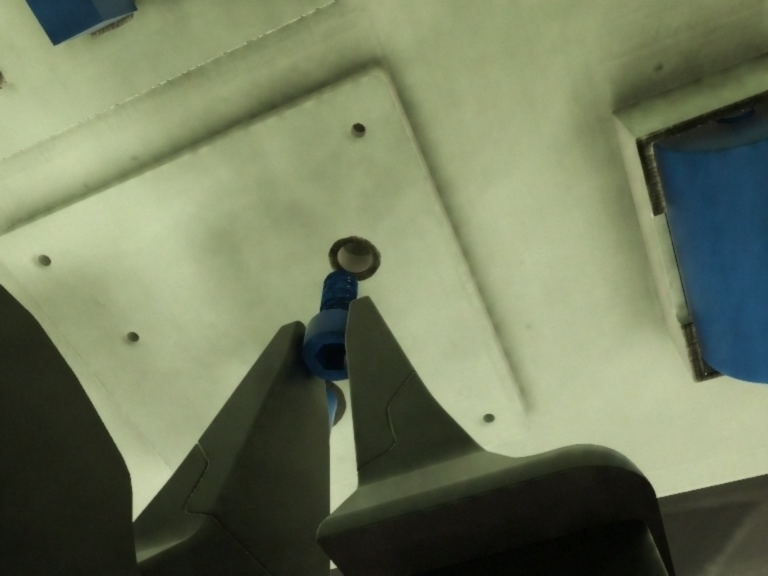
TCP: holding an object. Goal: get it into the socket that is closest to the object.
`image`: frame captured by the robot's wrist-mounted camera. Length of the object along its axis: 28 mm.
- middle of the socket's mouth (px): (354, 258)
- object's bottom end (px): (340, 283)
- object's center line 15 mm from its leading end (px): (337, 320)
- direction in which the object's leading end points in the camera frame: [-0.01, -0.51, 0.86]
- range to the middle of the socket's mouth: 15.8 cm
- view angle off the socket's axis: 28.7°
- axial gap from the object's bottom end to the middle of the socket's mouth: 13.0 mm
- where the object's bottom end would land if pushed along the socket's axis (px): (347, 257)
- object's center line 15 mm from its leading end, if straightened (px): (331, 319)
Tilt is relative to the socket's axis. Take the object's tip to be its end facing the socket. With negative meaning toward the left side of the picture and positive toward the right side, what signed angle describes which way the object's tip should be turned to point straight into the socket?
+4.4°
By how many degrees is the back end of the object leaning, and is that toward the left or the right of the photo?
4.4°, toward the right.
